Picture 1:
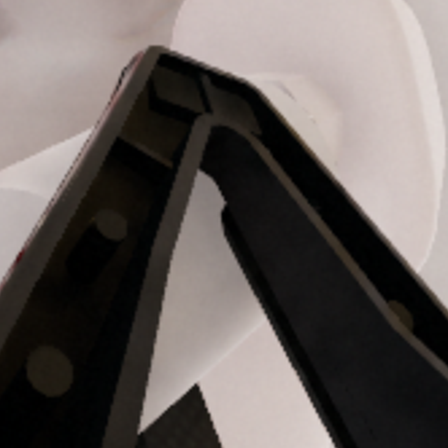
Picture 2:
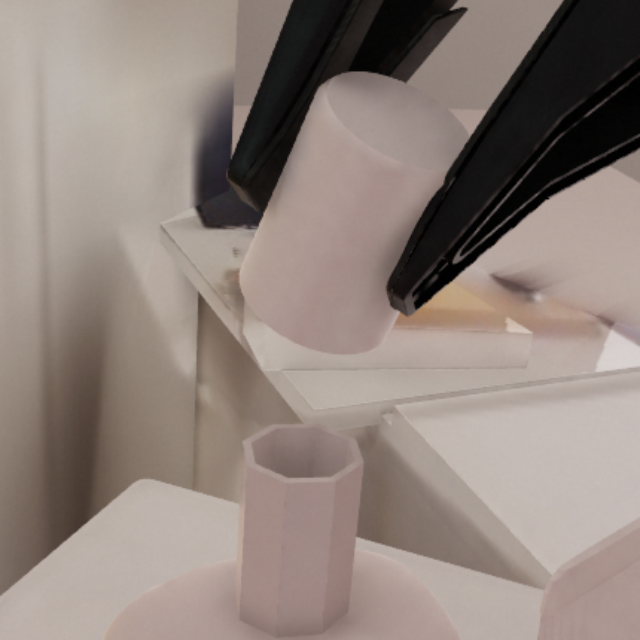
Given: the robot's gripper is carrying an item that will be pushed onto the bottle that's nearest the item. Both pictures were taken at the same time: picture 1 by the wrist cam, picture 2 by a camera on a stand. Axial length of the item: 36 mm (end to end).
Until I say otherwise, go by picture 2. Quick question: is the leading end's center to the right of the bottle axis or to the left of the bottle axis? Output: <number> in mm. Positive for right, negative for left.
0
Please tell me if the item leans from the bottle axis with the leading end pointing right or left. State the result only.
Left
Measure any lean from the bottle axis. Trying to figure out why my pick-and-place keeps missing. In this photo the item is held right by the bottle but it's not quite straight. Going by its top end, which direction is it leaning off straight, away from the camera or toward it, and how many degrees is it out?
Toward the camera, 15.8°
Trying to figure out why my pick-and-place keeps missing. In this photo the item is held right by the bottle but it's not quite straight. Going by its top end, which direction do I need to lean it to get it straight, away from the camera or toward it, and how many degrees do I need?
Away from the camera, 15.8°
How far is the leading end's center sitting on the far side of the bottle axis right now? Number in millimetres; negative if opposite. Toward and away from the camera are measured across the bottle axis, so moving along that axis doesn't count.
5
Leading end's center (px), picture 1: (242, 182)
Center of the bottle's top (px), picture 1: (250, 147)
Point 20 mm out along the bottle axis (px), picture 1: (217, 162)
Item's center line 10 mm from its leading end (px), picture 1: (195, 213)
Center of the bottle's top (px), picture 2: (303, 451)
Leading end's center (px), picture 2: (317, 297)
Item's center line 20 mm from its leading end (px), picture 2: (361, 204)
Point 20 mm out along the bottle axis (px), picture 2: (311, 346)
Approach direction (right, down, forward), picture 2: [-0.16, 0.88, 0.44]
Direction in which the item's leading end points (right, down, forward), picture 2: [-0.46, 0.67, 0.58]
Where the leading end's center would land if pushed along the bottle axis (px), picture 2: (306, 437)
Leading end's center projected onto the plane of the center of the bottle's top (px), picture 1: (282, 158)
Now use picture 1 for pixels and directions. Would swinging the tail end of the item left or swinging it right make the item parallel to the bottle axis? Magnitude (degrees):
18.6° right
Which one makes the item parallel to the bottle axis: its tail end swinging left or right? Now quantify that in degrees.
18.6° right
